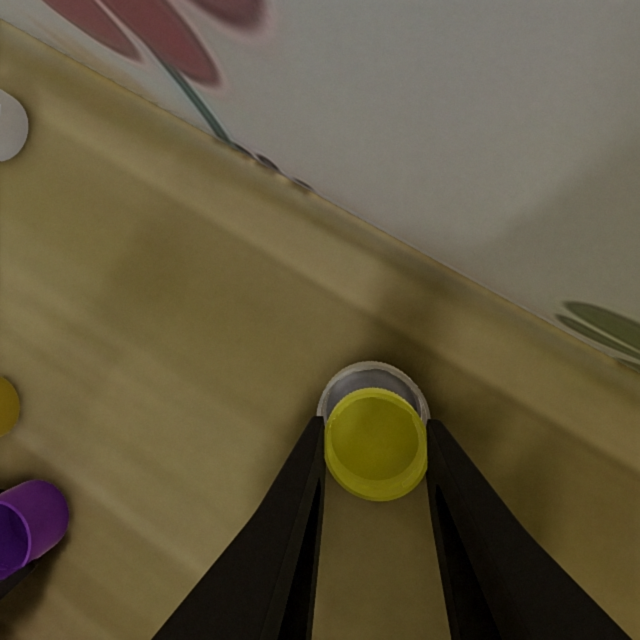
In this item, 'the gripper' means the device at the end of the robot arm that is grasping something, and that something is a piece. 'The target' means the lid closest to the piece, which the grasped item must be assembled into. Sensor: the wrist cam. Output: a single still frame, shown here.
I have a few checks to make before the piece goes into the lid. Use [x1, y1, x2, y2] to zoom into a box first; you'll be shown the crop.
[250, 310, 450, 510]
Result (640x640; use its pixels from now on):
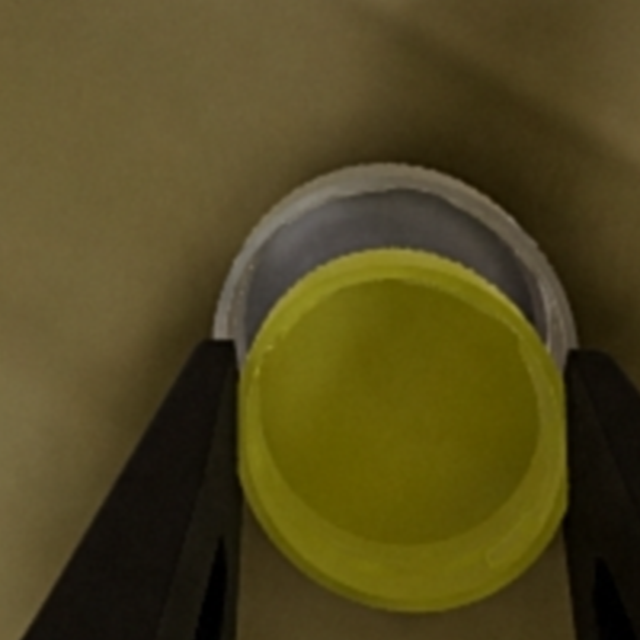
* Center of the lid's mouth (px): [391, 356]
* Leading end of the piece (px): [395, 397]
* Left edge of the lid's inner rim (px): [222, 372]
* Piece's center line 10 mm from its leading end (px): [400, 433]
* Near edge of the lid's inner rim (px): [367, 186]
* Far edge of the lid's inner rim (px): [415, 527]
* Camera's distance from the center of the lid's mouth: 11.3 cm
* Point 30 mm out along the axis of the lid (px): [409, 487]
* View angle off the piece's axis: 17°
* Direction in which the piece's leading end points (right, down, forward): [0.14, 0.06, 0.99]
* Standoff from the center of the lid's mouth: 11.0 mm
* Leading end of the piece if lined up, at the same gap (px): [396, 395]
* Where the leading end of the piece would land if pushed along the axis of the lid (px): [390, 359]
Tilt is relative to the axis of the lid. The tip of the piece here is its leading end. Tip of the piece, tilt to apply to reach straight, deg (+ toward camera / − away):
4°
